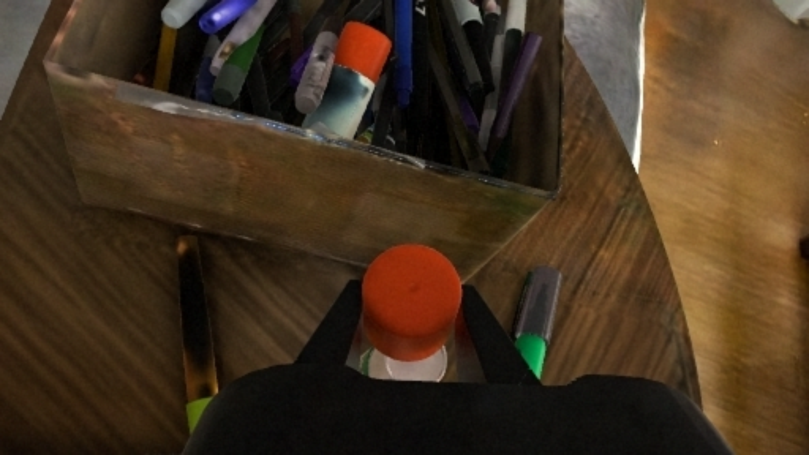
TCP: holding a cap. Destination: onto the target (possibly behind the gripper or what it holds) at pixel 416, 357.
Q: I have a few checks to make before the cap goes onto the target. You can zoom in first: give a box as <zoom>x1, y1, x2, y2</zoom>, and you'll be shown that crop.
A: <zoom>220, 175, 500, 455</zoom>
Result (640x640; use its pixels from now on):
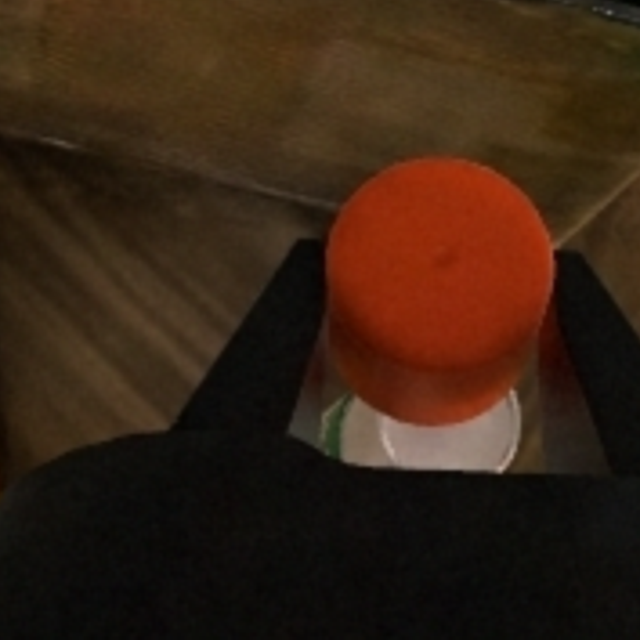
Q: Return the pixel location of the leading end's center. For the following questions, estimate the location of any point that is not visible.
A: (430, 324)
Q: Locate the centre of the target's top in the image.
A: (449, 415)
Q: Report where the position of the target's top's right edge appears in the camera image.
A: (521, 421)
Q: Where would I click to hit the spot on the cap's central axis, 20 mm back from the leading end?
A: (439, 267)
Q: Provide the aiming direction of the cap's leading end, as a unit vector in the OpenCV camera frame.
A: [-0.05, 0.46, 0.89]
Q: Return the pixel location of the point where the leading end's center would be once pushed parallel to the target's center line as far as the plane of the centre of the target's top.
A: (353, 392)
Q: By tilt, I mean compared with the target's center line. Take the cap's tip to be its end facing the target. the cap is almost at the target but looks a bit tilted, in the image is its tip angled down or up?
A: its tip is angled down.
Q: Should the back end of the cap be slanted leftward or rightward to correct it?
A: It should be slanted rightward.
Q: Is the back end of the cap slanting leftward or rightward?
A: It slants leftward.
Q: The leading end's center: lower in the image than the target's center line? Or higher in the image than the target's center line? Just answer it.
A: higher
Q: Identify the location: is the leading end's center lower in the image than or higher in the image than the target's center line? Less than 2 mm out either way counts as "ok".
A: higher
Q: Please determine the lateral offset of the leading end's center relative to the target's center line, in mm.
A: 15 mm
